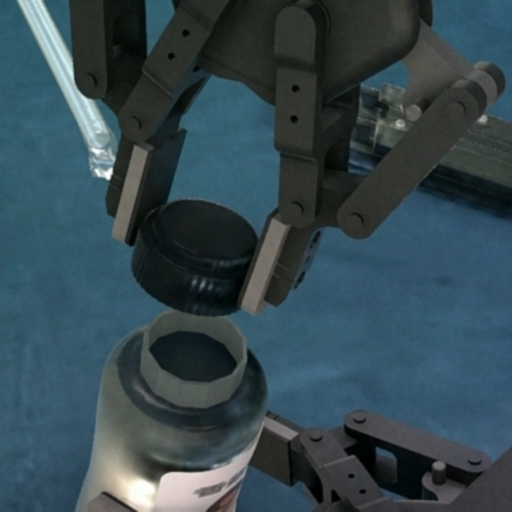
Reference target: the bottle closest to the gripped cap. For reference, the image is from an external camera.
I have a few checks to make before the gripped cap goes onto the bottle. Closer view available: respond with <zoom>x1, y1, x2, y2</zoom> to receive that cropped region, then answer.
<zoom>70, 190, 370, 490</zoom>
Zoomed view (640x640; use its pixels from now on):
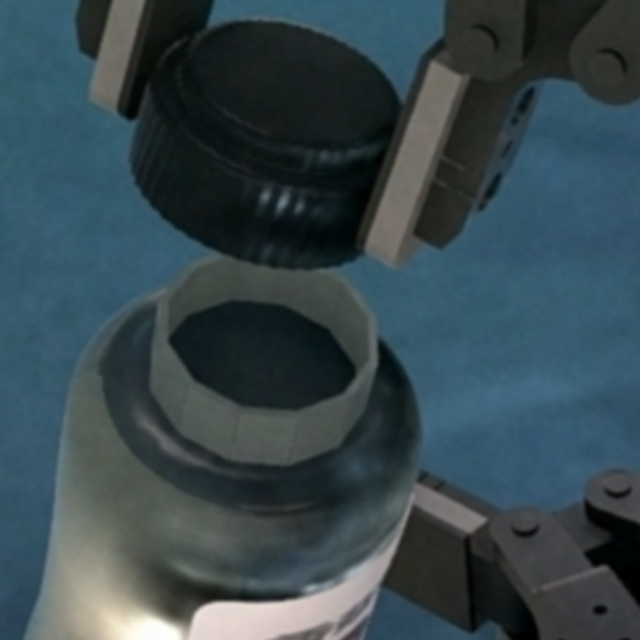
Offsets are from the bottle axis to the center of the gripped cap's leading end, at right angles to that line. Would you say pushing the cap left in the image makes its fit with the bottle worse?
Yes
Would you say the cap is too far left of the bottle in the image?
Yes
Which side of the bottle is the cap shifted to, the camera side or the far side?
The far side, 4 mm.
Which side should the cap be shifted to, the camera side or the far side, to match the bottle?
The camera side, 4 mm.
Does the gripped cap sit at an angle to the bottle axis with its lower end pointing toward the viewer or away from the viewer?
toward
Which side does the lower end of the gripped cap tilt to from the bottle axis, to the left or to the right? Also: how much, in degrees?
left, 4.2°
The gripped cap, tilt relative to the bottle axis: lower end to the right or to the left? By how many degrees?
left, 4.2°
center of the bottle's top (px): [268, 329]
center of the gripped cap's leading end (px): [260, 185]
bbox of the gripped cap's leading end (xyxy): [126, 103, 391, 272]
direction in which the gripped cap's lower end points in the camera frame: [-0.27, 0.79, 0.55]
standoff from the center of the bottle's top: 27 mm
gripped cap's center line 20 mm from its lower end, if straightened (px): [280, 93]
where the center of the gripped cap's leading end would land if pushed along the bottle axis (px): [235, 302]
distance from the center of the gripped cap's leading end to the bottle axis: 7 mm
